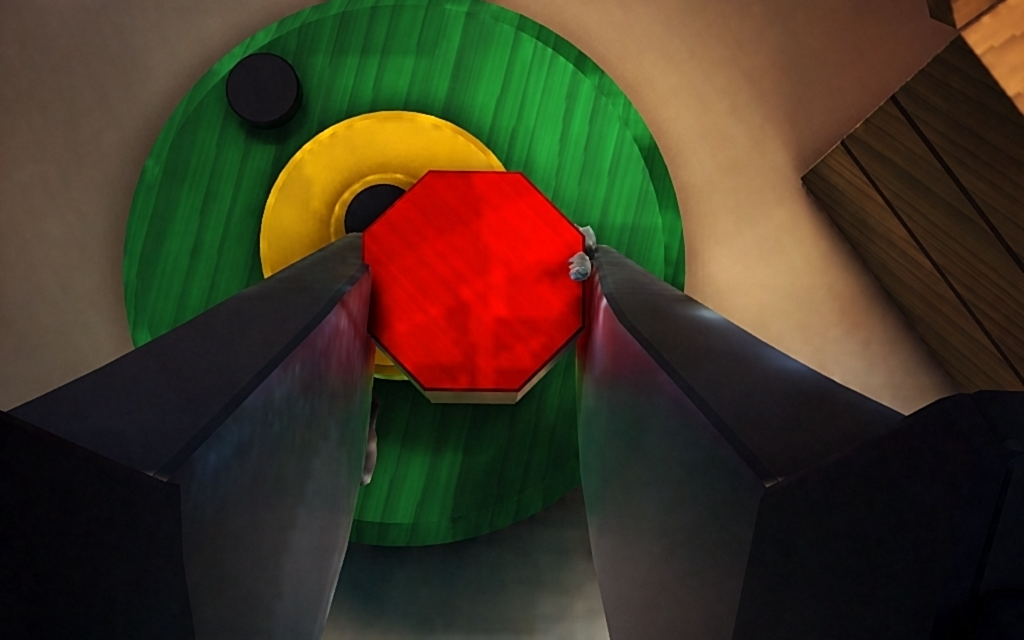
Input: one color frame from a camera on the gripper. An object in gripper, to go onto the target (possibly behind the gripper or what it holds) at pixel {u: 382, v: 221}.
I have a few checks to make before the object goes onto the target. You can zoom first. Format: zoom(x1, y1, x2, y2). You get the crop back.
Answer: zoom(290, 100, 660, 470)
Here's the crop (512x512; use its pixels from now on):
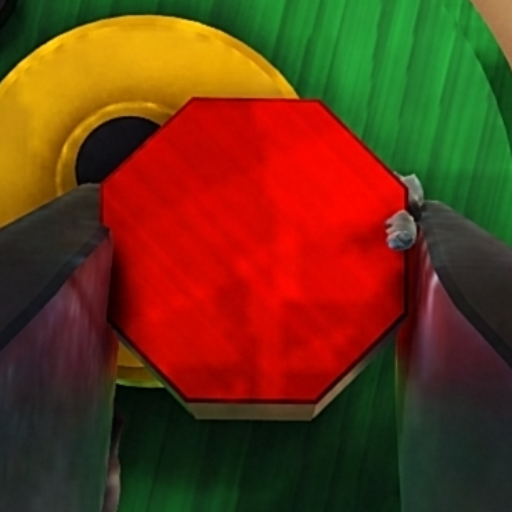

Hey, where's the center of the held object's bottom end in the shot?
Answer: [255, 283]

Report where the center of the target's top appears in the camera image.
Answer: [128, 168]

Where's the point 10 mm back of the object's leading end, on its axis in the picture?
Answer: [254, 260]

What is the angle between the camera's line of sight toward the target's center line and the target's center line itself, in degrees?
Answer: 12.0 degrees

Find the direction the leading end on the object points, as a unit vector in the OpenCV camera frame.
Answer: [-0.02, 0.14, 0.99]

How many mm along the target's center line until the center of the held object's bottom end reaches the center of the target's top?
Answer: Can't tell exactly from nearly end-on: about 0 to 6 mm. A side view would settle it.

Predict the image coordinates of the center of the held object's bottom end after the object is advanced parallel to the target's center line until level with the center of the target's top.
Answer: [255, 284]

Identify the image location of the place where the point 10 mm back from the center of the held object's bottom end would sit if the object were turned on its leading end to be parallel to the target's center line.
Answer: [251, 266]

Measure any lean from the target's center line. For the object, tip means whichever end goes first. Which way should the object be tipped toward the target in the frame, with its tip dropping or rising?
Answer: rising

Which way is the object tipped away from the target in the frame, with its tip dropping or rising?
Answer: dropping

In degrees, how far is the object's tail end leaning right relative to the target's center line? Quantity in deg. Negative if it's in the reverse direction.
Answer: +0.9

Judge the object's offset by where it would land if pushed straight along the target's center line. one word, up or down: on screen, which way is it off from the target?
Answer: down

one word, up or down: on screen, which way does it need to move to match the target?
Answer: up
